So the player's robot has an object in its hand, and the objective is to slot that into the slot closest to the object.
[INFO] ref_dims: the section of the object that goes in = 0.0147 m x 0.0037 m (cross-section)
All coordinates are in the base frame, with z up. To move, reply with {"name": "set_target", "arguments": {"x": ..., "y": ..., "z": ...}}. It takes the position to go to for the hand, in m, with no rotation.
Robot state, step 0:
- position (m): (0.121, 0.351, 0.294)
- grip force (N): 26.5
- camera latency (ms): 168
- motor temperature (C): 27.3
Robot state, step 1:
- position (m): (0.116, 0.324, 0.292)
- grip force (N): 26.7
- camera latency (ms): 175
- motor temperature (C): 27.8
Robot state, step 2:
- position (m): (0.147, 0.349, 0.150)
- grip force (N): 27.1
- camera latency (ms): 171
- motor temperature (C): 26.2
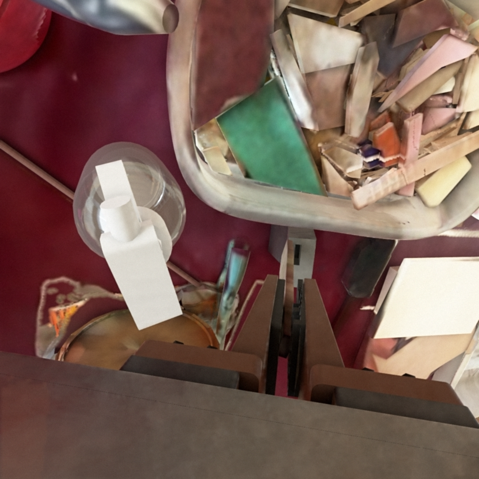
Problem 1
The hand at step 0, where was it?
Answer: (0.121, 0.351, 0.294)
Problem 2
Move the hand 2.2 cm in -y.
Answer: {"name": "set_target", "arguments": {"x": 0.147, "y": 0.327, "z": 0.150}}
